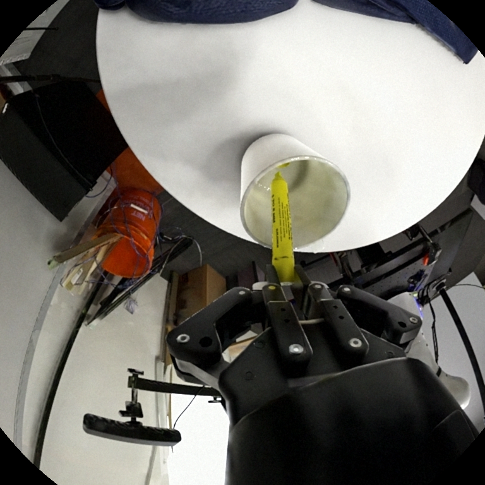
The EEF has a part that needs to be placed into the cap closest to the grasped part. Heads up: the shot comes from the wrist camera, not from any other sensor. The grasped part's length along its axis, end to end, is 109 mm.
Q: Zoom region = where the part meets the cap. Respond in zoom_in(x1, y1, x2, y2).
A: zoom_in(240, 150, 340, 250)
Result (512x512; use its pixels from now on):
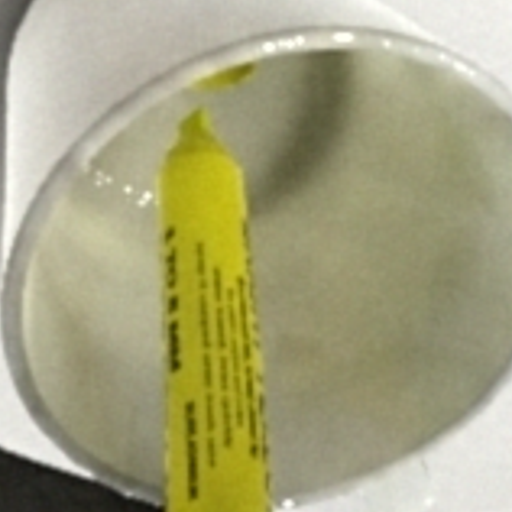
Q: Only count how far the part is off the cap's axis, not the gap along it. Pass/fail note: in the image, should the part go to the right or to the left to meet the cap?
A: To the right
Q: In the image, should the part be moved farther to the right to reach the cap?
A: Yes
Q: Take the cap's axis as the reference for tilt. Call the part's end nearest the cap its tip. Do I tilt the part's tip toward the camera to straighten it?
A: Yes.
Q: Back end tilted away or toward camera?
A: toward
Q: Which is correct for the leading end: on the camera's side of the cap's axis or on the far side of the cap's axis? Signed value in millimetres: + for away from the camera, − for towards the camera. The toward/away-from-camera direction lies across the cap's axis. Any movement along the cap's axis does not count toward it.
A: 4
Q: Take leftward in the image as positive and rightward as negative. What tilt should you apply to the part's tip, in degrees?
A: 4°
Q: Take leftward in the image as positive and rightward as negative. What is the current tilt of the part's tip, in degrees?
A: -4°
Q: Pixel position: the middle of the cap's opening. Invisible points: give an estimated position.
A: [216, 71]
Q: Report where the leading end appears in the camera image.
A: [195, 109]
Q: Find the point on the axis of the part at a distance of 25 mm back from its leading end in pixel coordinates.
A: [204, 216]
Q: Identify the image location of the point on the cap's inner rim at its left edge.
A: [178, 77]
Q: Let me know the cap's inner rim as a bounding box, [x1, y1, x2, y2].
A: [178, 54, 254, 88]
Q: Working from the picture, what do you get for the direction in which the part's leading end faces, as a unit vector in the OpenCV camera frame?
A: [0.02, -0.95, 0.32]
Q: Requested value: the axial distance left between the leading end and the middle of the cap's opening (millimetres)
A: 5
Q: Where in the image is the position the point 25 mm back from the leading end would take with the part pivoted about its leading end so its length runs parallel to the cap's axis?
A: [216, 229]
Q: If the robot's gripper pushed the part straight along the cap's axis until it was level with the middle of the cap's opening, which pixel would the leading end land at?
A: [191, 84]
